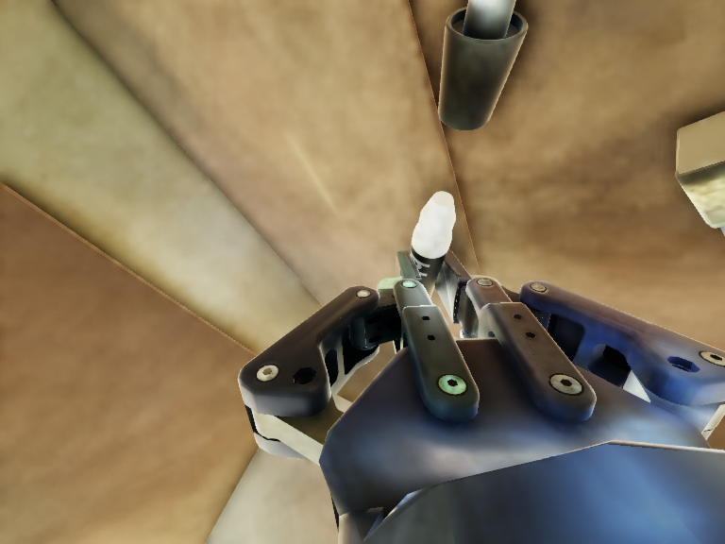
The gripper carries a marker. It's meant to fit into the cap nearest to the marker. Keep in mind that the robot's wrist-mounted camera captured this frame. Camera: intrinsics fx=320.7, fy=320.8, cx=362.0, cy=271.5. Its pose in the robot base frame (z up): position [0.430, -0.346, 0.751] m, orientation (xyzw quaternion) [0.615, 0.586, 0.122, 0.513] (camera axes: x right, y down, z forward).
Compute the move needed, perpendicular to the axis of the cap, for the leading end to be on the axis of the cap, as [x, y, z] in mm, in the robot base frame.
[-0.2, -0.5, -2.9]
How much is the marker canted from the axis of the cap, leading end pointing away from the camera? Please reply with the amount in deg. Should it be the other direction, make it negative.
1
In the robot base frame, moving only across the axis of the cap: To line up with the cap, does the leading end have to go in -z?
yes
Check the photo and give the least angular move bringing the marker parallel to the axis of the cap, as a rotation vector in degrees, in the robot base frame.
[0, 1, 1]
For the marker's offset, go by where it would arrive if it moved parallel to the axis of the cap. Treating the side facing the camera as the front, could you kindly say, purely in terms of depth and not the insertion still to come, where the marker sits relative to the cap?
In front of it
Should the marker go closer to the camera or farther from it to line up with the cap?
Farther
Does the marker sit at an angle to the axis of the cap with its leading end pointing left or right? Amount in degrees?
2° right
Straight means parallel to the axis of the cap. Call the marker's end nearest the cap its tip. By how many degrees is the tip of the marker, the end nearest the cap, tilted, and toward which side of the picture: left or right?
2° to the right
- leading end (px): [442, 198]
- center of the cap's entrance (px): [463, 114]
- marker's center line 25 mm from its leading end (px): [431, 238]
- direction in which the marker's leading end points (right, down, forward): [-0.01, -0.52, -0.86]
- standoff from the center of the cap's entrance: 33.2 mm
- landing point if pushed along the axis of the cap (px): [462, 119]
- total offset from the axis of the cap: 2.9 mm
